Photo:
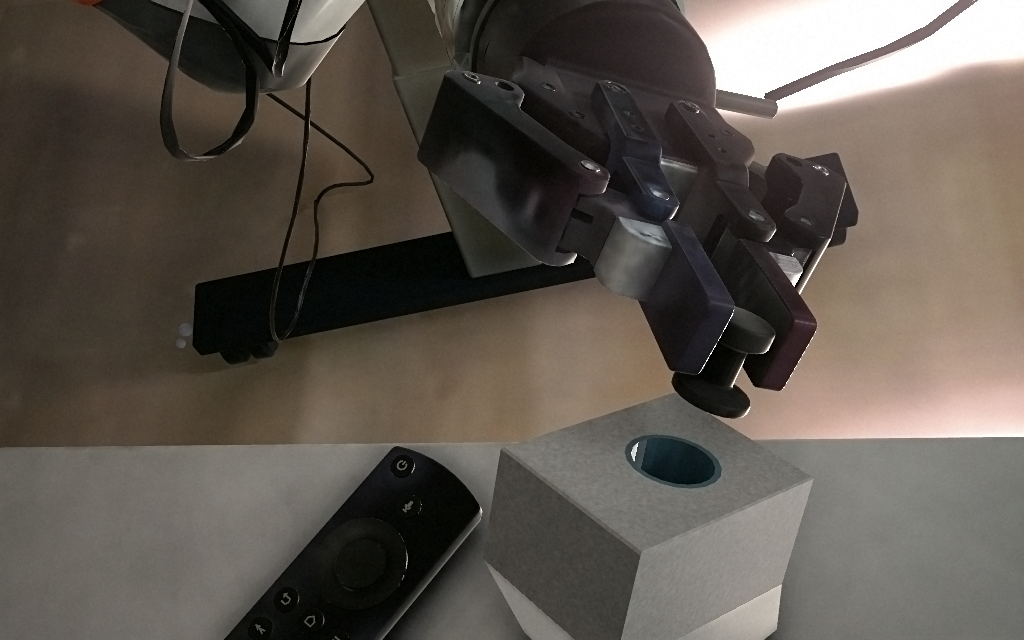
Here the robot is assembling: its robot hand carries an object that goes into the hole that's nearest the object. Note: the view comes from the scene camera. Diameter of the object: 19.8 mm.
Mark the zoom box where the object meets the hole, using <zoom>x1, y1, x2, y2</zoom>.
<zoom>540, 280, 800, 540</zoom>
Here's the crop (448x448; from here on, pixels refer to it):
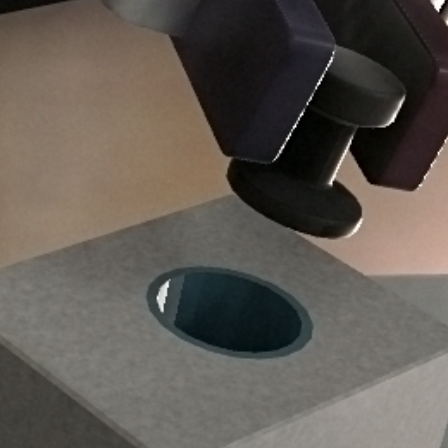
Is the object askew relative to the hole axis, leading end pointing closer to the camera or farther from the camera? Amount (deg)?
closer, 6 degrees
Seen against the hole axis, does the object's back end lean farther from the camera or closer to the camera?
farther
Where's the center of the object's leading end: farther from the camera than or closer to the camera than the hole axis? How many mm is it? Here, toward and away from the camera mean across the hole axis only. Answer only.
farther, 6.4 mm
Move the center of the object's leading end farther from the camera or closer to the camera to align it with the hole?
closer
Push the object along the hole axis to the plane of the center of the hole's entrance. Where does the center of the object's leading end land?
(266, 297)
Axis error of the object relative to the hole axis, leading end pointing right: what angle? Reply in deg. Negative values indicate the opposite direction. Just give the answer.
-10
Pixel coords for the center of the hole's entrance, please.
(229, 310)
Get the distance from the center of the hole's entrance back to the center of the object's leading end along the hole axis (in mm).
15.7 mm
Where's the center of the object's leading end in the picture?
(289, 203)
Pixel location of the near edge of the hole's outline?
(219, 348)
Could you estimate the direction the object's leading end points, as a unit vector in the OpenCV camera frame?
[-0.33, 0.87, 0.36]
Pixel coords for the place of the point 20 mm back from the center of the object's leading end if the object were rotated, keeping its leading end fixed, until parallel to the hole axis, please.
(321, 76)
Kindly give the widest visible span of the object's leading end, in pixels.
142 px
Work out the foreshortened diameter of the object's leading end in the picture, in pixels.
49 px
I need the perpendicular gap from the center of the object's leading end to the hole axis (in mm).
7.9 mm
